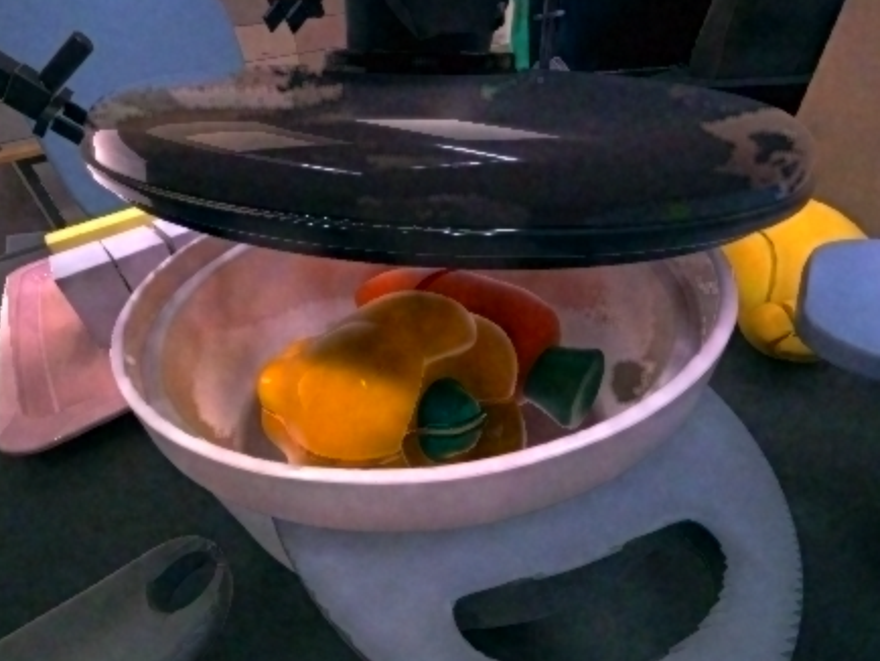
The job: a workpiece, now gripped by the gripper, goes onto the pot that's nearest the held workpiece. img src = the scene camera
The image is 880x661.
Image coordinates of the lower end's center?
(415, 138)
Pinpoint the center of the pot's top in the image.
(388, 241)
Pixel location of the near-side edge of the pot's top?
(390, 484)
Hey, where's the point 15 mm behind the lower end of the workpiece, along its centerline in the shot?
(422, 48)
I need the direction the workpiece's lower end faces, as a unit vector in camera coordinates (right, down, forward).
[-0.01, 0.82, 0.57]
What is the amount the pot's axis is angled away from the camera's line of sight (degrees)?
66°
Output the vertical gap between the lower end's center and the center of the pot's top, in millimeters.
19.8 mm
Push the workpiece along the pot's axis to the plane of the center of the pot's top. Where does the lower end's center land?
(421, 230)
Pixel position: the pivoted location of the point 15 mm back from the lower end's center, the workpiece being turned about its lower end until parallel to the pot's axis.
(408, 50)
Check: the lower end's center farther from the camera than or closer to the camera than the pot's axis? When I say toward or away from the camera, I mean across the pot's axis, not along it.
Farther
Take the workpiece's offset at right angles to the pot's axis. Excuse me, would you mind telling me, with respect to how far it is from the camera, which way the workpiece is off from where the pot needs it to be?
Too far from the camera
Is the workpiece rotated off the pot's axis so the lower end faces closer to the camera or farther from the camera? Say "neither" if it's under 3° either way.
neither
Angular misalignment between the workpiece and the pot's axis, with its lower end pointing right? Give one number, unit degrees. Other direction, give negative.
-10
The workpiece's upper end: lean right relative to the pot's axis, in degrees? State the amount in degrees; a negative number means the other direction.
10
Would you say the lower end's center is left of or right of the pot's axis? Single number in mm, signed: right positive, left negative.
7.6
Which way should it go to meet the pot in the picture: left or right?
Left
